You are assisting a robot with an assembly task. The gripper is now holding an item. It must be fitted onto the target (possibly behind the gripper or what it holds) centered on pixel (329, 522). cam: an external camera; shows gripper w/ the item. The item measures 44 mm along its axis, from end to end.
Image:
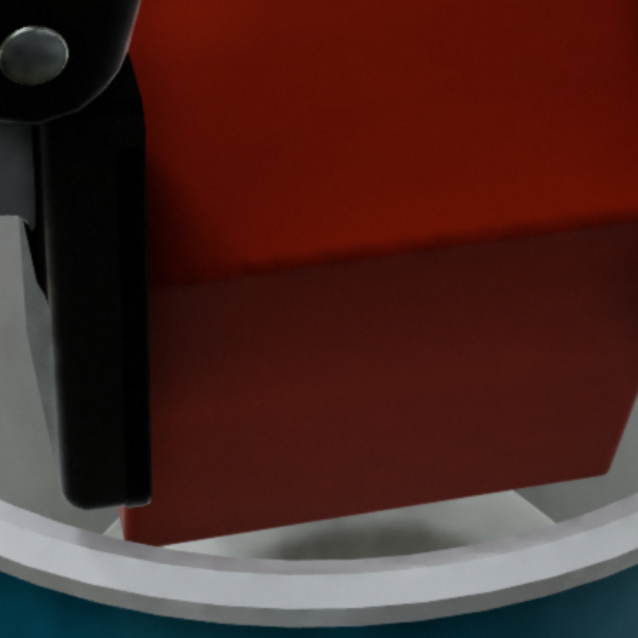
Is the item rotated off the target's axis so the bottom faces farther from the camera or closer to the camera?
farther
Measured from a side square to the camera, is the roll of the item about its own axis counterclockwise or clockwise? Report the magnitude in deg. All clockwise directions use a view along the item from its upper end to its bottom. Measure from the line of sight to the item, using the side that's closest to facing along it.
counterclockwise, 19°
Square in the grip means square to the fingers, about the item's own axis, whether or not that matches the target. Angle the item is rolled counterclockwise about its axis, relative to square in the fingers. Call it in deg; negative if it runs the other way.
0
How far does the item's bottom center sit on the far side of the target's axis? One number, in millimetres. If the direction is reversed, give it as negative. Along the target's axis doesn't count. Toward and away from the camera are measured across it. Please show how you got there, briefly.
Bottom at (321, 304), target at (329, 522)
Gap along the axis ≈ 26.2 mm
Pushed straight on, it lands at (326, 511)
Its miss has a component of 10.9 px farther from the camera
Scale that way ≈ 7.04 px/mm
Offset = 10.9 / 7.04 = 1.5 mm
=> 1.5
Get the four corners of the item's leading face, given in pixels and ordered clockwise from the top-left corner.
(42, 138), (495, 80), (611, 478), (126, 555)
